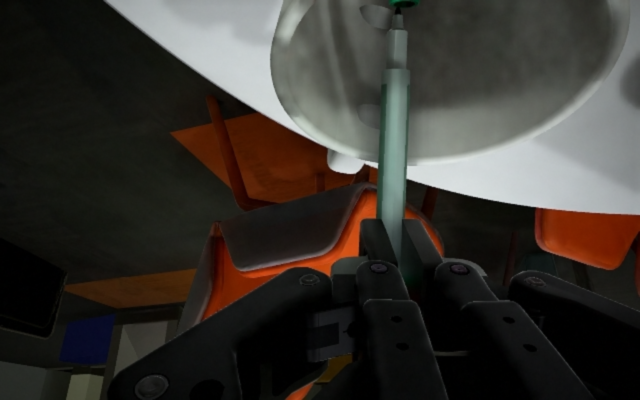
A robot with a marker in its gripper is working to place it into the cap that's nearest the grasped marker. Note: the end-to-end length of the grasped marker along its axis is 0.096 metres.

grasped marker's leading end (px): (398, 6)
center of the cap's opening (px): (404, 4)
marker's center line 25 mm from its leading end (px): (395, 81)
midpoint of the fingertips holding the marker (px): (388, 244)
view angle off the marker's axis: 74°
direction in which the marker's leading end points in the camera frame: [0.02, -0.99, -0.10]
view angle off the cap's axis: 73°
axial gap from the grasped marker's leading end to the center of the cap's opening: 0.8 mm
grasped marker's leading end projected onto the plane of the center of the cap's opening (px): (398, 4)
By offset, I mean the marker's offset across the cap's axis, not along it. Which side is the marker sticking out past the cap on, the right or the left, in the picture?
left
